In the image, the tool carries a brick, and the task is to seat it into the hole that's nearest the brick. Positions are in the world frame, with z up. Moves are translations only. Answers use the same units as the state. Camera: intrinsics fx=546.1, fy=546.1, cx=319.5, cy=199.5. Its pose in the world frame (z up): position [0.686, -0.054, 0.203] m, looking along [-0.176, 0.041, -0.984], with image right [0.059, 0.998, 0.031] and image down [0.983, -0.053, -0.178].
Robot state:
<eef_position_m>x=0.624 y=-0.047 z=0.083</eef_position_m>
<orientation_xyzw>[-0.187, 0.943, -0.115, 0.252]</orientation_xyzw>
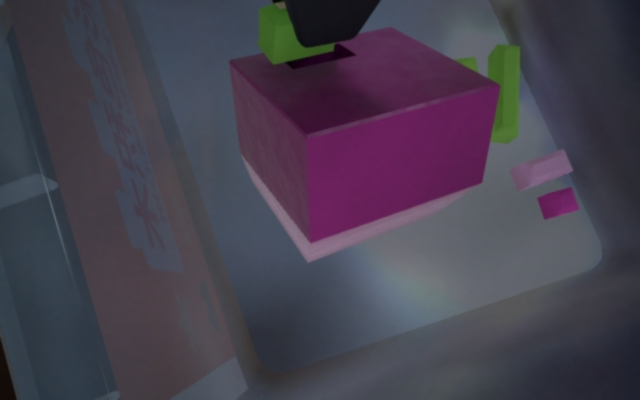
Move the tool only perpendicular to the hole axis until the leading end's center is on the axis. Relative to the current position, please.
x=-0.004 y=0.005 z=-0.003
